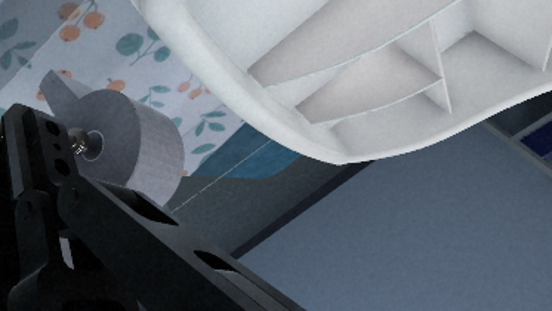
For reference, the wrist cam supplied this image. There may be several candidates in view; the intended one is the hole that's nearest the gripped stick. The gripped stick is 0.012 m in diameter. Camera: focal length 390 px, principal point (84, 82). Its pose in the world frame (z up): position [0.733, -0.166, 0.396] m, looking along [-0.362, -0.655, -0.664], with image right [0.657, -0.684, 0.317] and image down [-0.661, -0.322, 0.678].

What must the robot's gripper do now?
Tilt the gripped stick's tail end 8° up in the image and 5° farther from the camera, pivoting on its leading end. Shift the gripped stick 4.2 mm closer to the camera. Then push it straight in.

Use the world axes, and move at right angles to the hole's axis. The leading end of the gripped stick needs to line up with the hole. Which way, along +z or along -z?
+z

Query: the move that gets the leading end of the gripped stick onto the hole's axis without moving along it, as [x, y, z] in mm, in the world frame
[2.7, 0.0, 3.2]

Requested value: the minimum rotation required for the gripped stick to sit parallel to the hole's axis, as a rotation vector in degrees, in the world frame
[-9, 0, -3]

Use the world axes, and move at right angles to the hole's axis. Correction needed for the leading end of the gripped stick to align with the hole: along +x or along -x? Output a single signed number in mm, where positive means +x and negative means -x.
2.7

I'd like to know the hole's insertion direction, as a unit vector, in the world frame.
[0.00, -1.00, 0.00]
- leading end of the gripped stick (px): (81, 142)
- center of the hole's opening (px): (92, 145)
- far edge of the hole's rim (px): (82, 142)
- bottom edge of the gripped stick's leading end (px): (78, 155)
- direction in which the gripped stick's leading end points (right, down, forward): [0.66, 0.18, 0.73]
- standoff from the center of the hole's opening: 3.2 mm
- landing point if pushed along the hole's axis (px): (85, 143)
